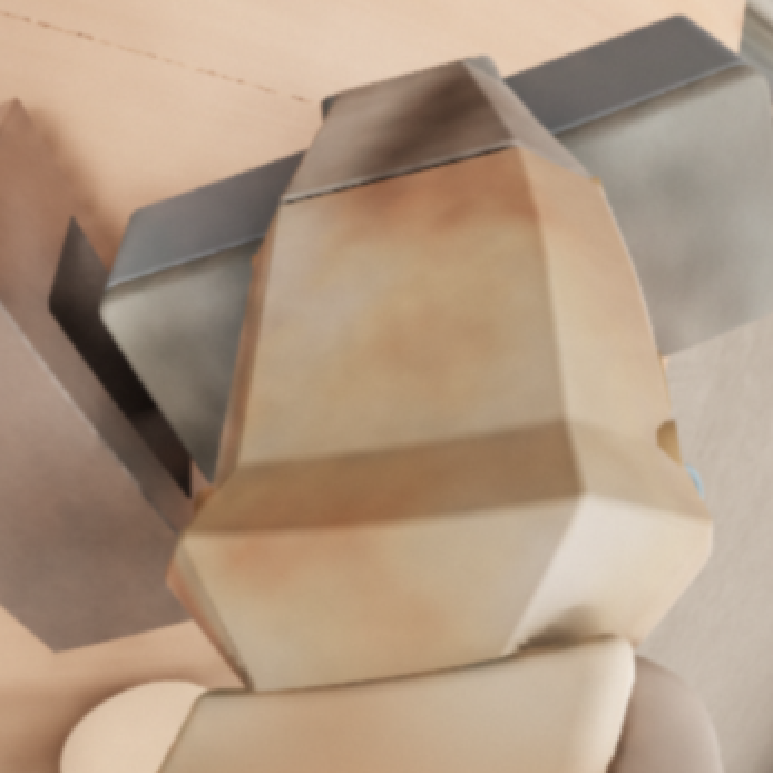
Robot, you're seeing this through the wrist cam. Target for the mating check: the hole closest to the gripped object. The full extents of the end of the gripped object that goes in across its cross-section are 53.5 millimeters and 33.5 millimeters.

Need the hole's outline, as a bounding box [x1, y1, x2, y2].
[46, 213, 191, 501]
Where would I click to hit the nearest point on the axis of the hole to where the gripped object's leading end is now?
[154, 349]
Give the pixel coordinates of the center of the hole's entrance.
[129, 359]
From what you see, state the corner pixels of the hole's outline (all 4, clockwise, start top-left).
[71, 213], [190, 395], [191, 501], [46, 307]
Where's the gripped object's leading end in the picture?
[167, 355]
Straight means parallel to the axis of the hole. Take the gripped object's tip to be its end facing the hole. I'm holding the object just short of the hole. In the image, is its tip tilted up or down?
Up
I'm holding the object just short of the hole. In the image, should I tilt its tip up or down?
Down
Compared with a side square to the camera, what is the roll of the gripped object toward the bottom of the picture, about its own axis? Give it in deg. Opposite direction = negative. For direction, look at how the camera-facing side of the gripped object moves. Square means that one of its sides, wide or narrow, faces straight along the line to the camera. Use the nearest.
35.9
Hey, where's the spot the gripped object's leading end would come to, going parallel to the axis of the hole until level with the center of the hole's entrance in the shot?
[142, 365]
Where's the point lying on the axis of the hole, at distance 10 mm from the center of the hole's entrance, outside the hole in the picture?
[173, 341]
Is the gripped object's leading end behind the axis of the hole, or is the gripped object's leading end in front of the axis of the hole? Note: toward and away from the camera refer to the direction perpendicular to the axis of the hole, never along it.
behind
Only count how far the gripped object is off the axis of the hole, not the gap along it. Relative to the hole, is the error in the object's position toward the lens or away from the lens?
Away from the lens
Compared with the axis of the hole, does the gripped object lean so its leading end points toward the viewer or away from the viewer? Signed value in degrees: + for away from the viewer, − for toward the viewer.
4.8
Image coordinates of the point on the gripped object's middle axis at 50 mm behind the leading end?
[400, 286]
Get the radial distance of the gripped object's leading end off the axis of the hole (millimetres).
6.3 mm
